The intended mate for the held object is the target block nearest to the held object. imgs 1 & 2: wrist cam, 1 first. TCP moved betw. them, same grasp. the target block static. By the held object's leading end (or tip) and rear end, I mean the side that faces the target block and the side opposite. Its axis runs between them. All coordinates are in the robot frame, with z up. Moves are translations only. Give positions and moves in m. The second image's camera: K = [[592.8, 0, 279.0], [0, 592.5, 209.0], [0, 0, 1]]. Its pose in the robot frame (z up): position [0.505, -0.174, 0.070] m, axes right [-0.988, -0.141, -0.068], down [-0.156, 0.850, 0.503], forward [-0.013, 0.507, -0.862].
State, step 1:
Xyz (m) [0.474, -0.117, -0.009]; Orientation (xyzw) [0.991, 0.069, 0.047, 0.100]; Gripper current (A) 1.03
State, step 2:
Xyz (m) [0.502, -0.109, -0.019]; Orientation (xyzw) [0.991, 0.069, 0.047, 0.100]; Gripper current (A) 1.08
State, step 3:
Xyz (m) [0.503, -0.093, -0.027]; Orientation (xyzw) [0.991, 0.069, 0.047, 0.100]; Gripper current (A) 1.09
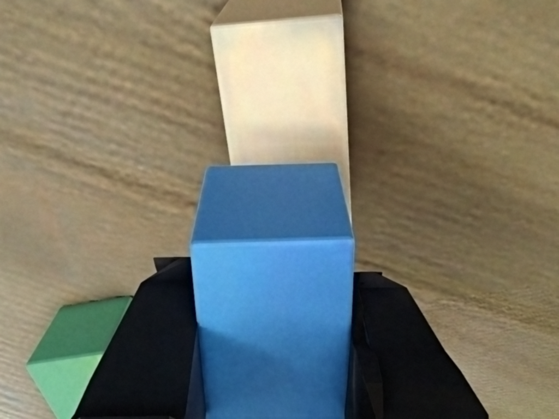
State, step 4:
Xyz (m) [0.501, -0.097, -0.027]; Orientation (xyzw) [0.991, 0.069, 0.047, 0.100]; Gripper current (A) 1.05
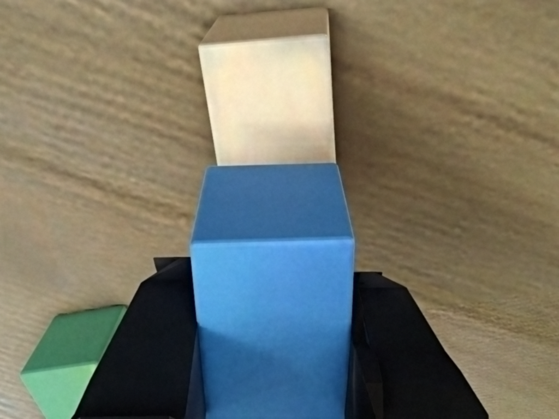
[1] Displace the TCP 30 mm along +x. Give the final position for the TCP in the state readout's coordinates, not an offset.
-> [0.531, -0.097, -0.027]

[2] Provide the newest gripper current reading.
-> 1.05 A
